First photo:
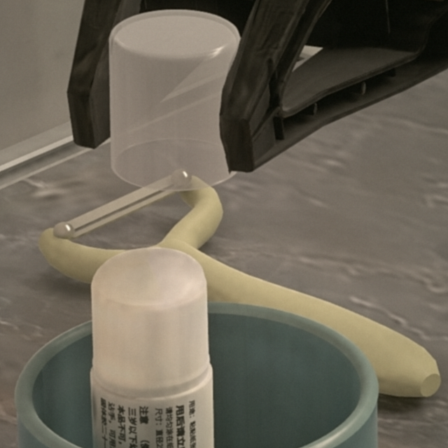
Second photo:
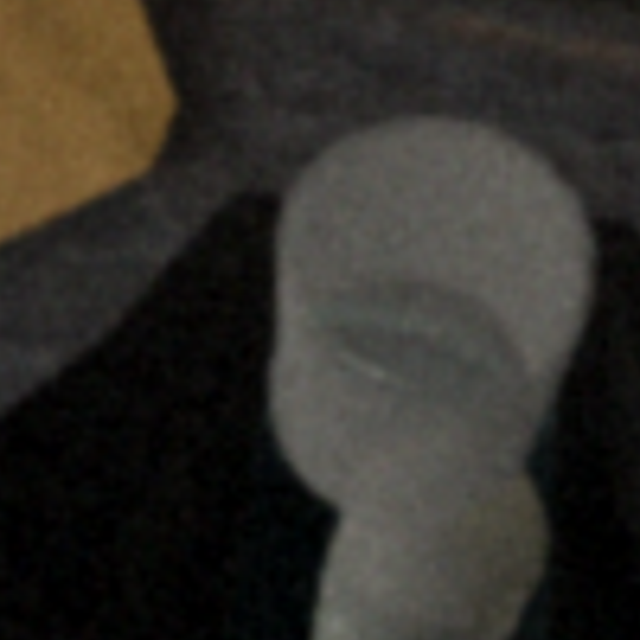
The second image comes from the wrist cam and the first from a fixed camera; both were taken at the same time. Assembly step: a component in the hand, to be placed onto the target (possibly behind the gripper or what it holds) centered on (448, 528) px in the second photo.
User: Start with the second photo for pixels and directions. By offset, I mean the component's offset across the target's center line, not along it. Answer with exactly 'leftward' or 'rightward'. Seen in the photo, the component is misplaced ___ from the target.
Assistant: leftward
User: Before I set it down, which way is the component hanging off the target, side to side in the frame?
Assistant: Left
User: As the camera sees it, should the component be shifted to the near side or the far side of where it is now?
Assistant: the near side
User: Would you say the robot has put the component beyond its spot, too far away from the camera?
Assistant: Yes
